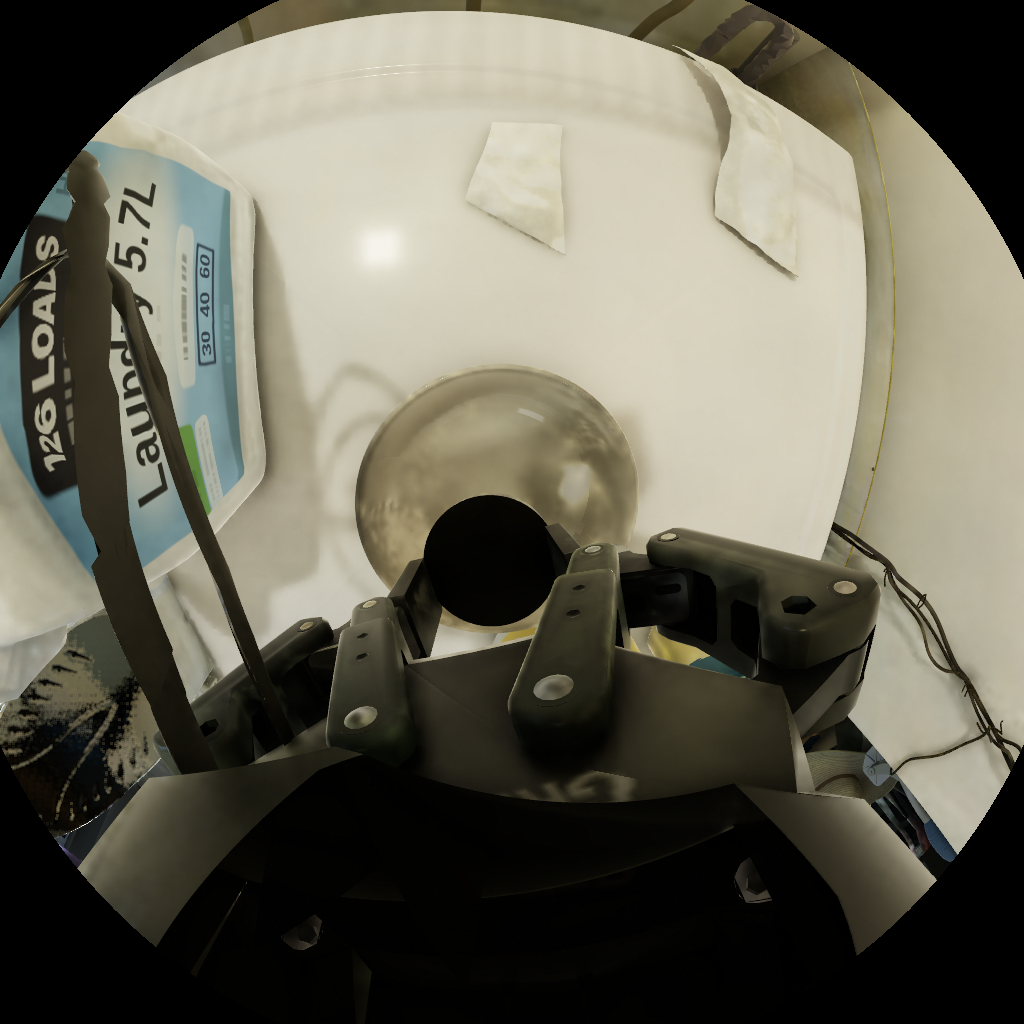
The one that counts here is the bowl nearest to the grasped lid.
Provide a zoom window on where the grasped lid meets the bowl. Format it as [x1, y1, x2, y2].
[170, 210, 760, 800]
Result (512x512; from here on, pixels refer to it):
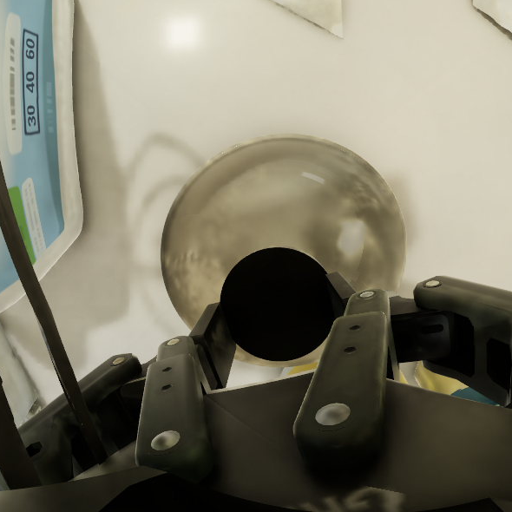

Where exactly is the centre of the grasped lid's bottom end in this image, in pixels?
(279, 299)

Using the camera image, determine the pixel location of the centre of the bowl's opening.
(288, 266)

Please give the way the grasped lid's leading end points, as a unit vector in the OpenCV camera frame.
[-0.01, -0.11, 0.99]

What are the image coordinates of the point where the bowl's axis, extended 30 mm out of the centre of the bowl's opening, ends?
(296, 290)

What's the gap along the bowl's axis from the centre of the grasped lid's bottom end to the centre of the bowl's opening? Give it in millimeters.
33.9 mm

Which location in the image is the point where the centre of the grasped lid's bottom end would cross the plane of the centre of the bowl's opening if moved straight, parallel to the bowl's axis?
(273, 270)

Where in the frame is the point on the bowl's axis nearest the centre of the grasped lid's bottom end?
(297, 294)

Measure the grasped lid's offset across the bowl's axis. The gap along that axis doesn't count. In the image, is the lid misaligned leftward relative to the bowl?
Yes

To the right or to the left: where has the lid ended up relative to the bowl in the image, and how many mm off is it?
To the left, 8.5 mm

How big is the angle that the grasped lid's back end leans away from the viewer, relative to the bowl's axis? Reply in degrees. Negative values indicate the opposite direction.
-17

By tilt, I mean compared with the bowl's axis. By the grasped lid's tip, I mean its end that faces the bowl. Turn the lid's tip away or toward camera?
toward

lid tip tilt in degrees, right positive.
4
